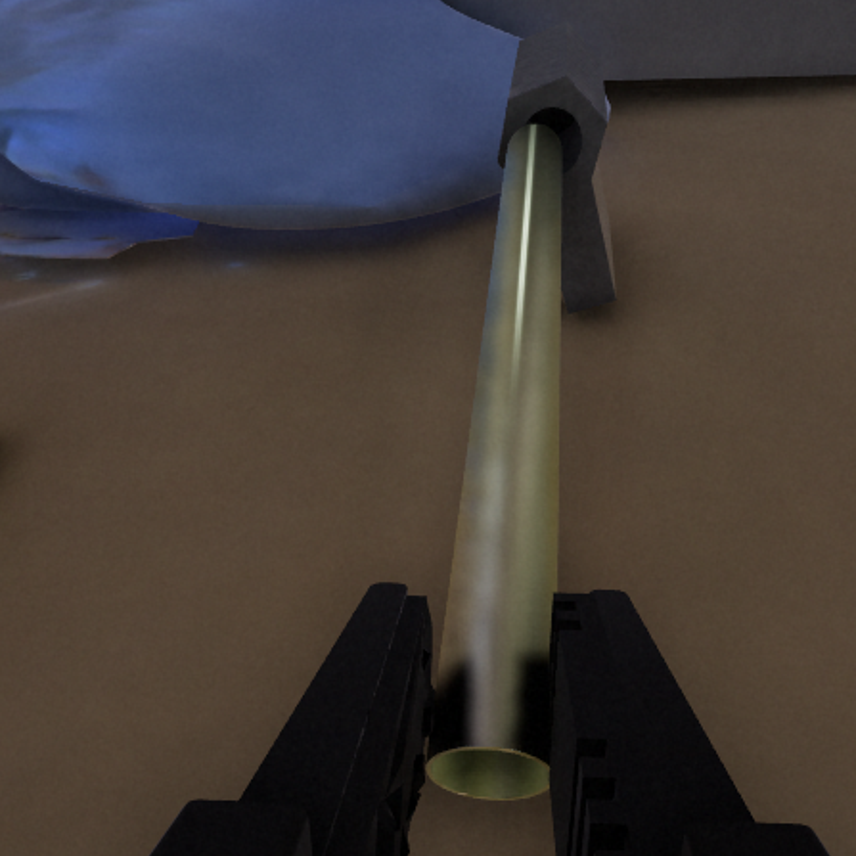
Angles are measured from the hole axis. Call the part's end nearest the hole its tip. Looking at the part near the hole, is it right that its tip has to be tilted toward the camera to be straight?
No
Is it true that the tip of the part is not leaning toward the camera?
No
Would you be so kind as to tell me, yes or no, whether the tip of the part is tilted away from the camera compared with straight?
No
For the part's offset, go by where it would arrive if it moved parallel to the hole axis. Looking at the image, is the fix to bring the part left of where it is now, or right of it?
The fix is to bring it right.
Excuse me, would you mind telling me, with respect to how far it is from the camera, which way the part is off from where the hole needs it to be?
Too far from the camera
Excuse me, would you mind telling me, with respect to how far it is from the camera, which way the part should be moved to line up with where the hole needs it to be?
Nearer the camera
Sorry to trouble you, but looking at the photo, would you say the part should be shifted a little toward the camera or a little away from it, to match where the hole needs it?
toward
